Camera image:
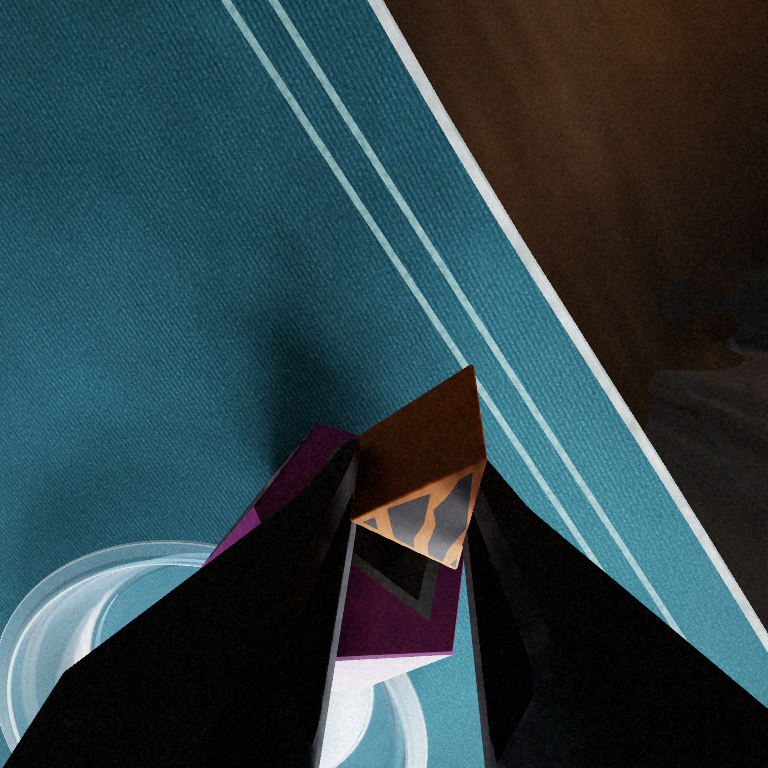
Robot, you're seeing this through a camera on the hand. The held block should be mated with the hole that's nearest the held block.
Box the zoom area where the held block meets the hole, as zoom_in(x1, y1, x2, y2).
zoom_in(190, 290, 560, 660)
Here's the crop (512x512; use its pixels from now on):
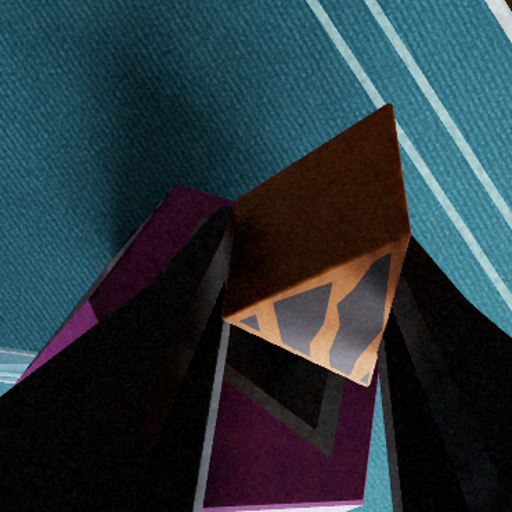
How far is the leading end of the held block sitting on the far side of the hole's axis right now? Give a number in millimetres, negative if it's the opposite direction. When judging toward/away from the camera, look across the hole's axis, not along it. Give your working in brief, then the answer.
Leading end at (300, 292), hole at (260, 325)
Gap along the axis ≈ 19.9 mm
Pushed straight in, it lands at (249, 331)
Its miss has a component of 12.8 px closer to the camera
Scale that way ≈ 3.13 px/mm
Offset = 12.8 / 3.13 = 4.1 mm
Answer: -4.1
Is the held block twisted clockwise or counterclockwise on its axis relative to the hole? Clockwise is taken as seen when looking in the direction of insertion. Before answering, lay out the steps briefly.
Across its leading end, its midline runs from (298, 357) to (302, 238)
Matched to the hole, that would run from (282, 345) to (315, 249)
So it's rolled about 20° counterclockwise
Answer: Counterclockwise
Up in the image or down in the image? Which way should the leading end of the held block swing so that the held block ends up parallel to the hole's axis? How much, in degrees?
10° down
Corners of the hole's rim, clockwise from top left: (213, 235), (337, 331), (316, 430), (166, 318)
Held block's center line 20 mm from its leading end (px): (373, 261)
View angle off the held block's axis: 51°
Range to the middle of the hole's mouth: 13.9 cm
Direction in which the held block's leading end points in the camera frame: [-0.69, 0.48, 0.55]
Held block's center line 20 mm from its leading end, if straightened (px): (362, 245)
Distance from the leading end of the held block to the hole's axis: 4.1 mm
